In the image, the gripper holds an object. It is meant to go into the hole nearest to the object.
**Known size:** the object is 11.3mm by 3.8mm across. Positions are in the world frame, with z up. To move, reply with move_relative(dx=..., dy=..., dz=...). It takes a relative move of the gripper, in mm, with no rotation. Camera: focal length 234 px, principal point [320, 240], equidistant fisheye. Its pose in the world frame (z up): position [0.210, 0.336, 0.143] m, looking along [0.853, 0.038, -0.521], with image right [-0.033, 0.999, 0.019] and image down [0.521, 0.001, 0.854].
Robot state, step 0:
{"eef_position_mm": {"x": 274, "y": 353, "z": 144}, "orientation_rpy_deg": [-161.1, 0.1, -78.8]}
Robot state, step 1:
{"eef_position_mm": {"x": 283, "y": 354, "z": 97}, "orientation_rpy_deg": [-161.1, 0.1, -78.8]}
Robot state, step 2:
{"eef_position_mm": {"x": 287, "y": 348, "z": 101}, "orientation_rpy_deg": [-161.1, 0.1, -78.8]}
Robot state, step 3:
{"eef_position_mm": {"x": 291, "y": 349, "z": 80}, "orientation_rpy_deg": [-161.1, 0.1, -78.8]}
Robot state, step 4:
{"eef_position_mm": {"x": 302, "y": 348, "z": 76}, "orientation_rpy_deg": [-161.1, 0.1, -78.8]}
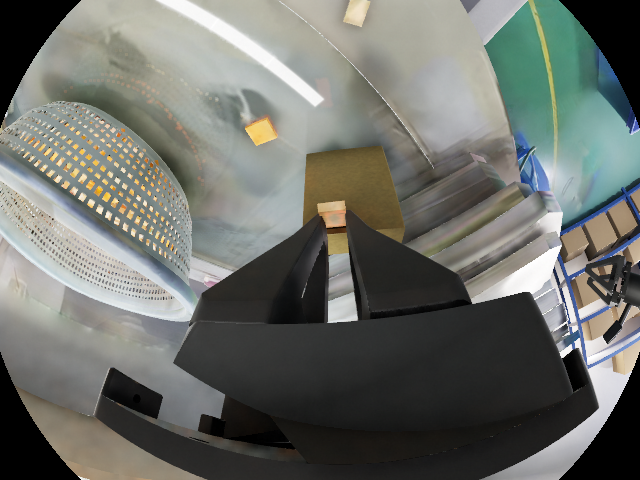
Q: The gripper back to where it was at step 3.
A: move_relative(dx=-11, dy=1, dz=4)
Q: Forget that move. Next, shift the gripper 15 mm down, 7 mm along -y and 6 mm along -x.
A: move_relative(dx=-6, dy=-7, dz=-15)
